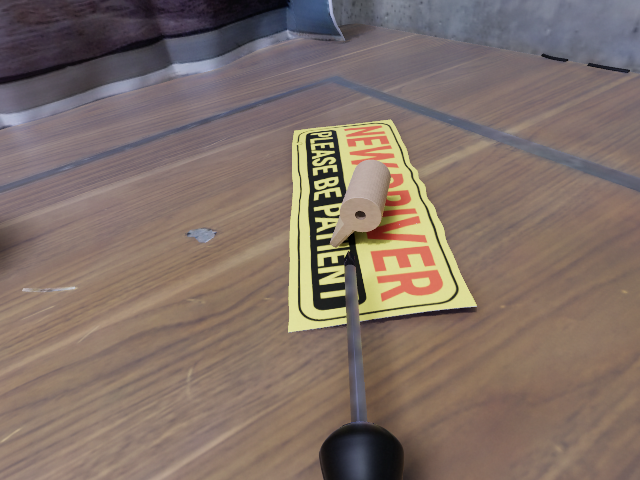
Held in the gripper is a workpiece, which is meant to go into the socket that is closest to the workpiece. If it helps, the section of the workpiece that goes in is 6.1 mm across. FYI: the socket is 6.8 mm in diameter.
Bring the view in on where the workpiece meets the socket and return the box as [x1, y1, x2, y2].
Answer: [300, 190, 410, 300]
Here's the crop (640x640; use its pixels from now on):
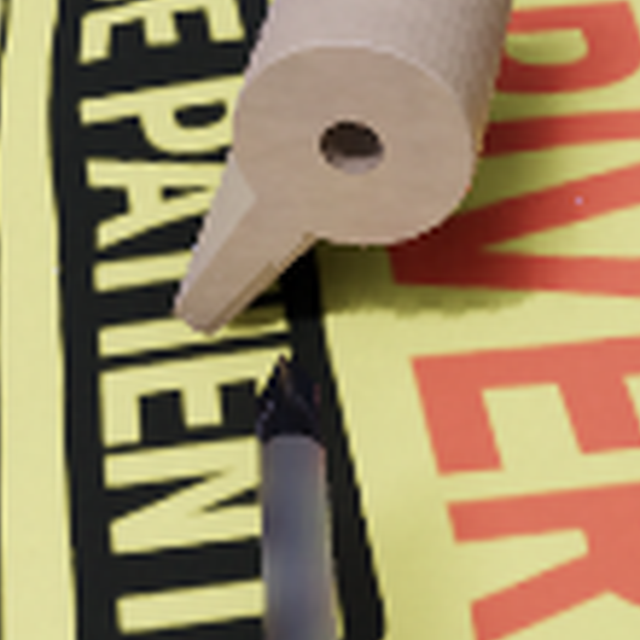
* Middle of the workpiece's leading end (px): [284, 360]
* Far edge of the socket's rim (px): [343, 172]
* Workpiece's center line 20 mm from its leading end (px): [293, 505]
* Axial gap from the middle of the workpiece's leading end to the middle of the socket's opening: 34.7 mm
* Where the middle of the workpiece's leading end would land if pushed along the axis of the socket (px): [348, 146]
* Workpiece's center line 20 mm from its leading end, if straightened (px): [241, 506]
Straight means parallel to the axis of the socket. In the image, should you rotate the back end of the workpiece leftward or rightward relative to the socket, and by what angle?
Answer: Leftward, 12°
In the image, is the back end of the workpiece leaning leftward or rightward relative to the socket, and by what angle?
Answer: Rightward, 12°
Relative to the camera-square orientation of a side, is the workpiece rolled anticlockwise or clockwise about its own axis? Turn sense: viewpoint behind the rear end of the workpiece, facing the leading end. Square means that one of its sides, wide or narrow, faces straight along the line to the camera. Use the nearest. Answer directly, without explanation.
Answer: Clockwise
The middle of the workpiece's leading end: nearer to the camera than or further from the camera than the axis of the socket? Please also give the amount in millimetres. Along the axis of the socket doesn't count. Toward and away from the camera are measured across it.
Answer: 0.1 mm nearer
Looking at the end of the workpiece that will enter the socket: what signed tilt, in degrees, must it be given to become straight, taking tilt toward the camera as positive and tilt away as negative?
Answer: 4°
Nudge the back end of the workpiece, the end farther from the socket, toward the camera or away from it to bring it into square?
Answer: Away from it
